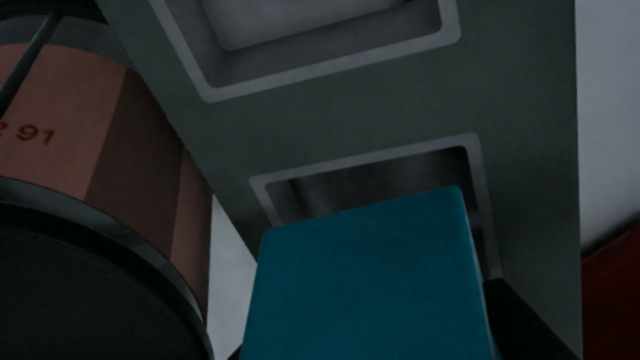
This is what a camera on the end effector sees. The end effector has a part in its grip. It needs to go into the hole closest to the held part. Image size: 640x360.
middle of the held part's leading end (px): (382, 276)
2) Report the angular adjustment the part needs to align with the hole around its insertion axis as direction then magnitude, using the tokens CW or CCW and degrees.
CW 2
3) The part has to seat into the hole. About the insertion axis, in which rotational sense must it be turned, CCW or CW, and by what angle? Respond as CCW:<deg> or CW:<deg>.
CW:2
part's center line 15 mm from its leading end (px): (382, 334)
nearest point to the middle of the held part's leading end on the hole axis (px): (381, 267)
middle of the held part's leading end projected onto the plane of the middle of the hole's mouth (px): (383, 243)
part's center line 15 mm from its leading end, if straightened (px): (380, 339)
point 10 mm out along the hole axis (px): (381, 271)
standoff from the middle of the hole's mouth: 9.1 mm
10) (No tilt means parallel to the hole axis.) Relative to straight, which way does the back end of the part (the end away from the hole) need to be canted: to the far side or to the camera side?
Far side
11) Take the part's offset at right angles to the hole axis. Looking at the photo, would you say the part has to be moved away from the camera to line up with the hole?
No
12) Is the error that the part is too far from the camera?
Yes
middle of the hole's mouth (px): (382, 234)
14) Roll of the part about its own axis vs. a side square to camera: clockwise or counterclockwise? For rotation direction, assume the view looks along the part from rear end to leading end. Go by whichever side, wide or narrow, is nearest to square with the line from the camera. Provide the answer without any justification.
counterclockwise
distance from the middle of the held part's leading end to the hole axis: 3.2 mm
